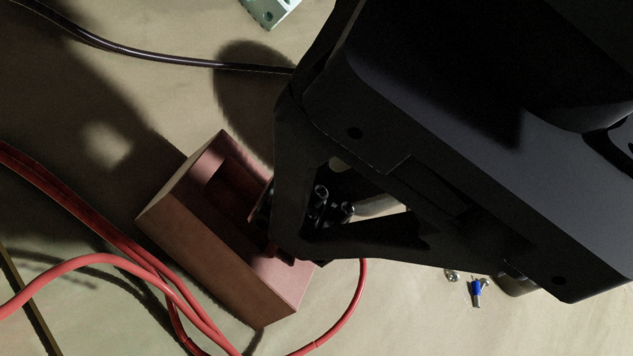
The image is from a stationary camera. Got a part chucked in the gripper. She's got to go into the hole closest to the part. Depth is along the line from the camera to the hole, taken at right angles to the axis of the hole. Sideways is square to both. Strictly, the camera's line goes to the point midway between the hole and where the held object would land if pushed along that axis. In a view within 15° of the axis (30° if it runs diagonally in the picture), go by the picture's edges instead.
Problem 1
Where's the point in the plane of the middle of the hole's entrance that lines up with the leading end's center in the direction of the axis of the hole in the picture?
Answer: [284, 230]
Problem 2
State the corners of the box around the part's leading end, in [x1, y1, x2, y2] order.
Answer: [244, 180, 340, 270]
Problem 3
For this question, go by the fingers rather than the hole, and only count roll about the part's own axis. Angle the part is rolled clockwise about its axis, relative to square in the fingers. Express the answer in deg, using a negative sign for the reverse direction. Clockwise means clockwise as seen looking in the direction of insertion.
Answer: 0
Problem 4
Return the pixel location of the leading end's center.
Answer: [294, 224]
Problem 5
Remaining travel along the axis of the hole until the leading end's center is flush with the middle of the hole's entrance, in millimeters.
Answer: 5.8 mm
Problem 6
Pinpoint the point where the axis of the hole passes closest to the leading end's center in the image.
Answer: [260, 198]
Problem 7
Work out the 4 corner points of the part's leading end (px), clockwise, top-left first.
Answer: [267, 180], [340, 225], [322, 270], [244, 223]
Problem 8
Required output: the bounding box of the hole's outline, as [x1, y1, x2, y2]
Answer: [199, 154, 293, 260]
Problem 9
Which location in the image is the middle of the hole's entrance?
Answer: [249, 206]
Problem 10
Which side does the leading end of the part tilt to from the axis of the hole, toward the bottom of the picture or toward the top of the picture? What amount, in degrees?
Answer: down, 9°
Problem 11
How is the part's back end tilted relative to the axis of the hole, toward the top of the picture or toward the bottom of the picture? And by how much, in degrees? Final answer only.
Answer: up, 9°
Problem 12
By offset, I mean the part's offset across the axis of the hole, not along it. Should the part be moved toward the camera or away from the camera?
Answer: toward the camera
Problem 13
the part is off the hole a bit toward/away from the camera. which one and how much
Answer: away, 7.9 mm
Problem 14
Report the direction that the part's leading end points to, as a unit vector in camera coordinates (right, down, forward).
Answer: [-0.47, 0.51, 0.72]
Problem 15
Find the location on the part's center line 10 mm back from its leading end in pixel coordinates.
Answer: [307, 211]
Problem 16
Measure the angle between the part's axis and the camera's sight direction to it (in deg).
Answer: 39°
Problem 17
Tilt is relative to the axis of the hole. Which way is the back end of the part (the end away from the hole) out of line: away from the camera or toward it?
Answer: Toward it
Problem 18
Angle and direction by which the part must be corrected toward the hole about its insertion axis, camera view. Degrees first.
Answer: 4° clockwise
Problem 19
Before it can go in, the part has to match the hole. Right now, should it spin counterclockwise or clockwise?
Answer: clockwise
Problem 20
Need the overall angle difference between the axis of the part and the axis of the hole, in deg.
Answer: 15°
